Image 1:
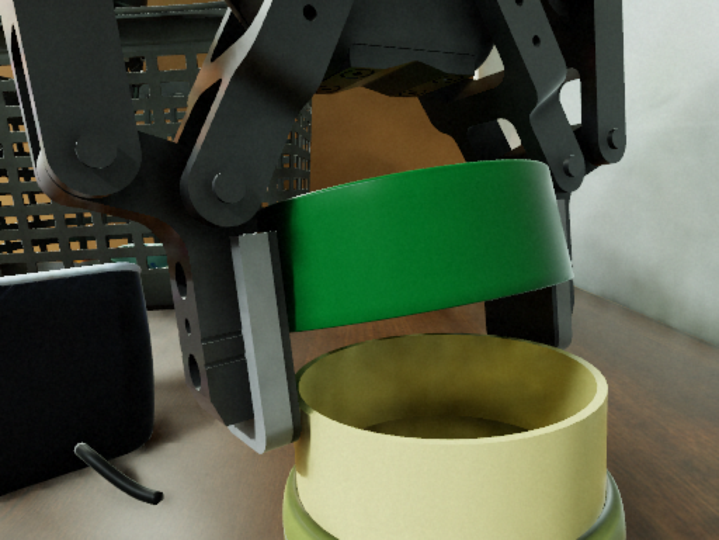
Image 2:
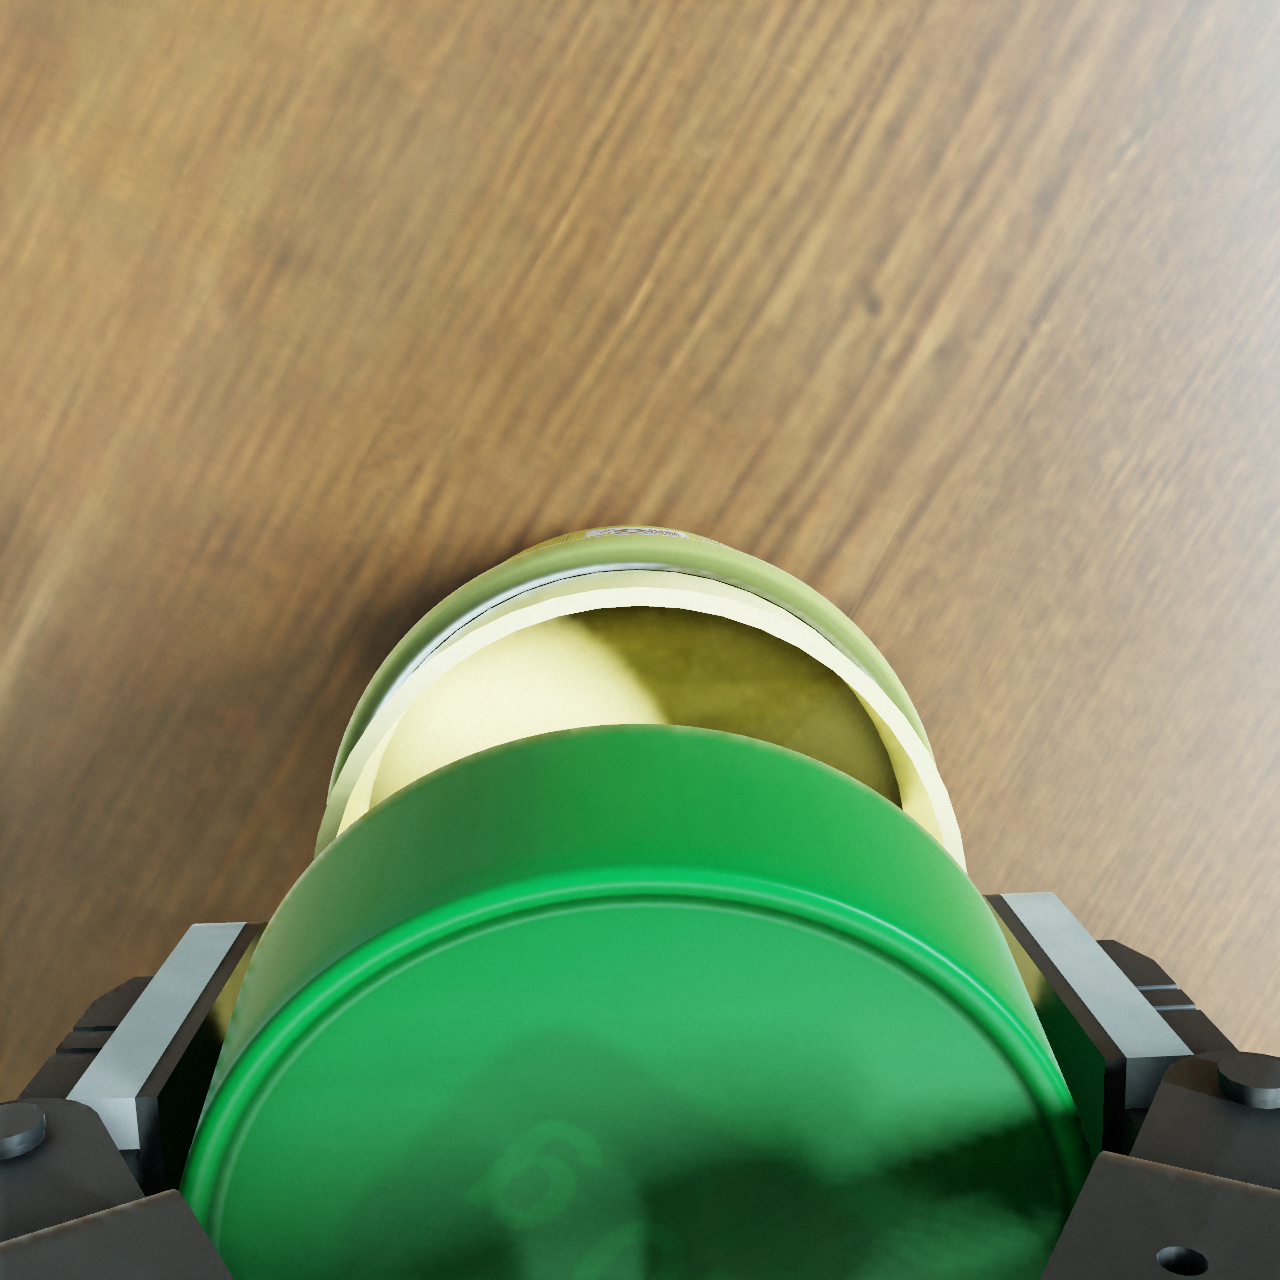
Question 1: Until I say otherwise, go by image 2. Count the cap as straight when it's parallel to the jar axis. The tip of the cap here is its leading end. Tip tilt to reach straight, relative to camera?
12° away from the camera.

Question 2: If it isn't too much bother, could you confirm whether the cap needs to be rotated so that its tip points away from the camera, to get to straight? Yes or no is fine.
Yes

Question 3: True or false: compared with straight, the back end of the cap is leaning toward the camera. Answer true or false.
false

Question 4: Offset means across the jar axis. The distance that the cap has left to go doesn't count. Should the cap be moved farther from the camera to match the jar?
No

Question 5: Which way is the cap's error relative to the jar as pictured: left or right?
Left

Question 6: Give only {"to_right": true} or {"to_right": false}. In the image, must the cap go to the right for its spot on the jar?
{"to_right": true}
